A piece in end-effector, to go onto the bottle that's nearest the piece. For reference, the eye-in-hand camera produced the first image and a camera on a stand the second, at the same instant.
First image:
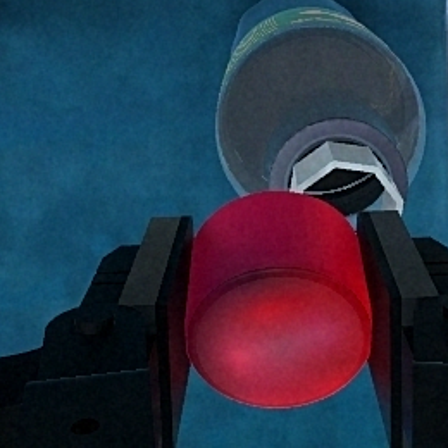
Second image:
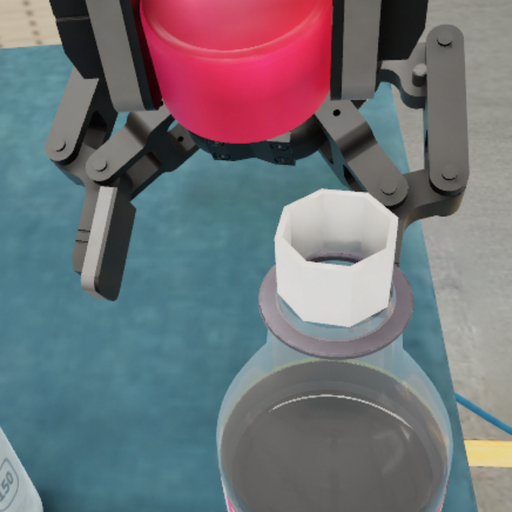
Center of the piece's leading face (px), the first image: (275, 262)
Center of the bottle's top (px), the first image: (347, 215)
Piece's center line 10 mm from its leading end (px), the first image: (277, 302)
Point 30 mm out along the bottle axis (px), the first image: (364, 272)
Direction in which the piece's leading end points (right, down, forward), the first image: [-0.03, -0.42, 0.91]
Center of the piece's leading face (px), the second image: (245, 72)
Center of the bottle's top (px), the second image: (336, 228)
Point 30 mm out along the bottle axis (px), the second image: (339, 96)
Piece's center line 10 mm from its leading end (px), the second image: (240, 28)
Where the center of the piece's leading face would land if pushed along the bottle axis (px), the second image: (256, 217)
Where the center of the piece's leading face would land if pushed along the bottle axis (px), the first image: (271, 201)

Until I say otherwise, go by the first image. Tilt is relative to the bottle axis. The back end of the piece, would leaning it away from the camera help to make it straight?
No

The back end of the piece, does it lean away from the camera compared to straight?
Yes

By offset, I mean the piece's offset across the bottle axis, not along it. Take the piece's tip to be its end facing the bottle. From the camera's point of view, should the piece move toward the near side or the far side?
Toward the far side.

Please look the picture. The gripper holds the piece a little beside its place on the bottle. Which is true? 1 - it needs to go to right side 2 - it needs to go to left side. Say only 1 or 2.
1

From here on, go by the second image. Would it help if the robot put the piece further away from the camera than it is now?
No
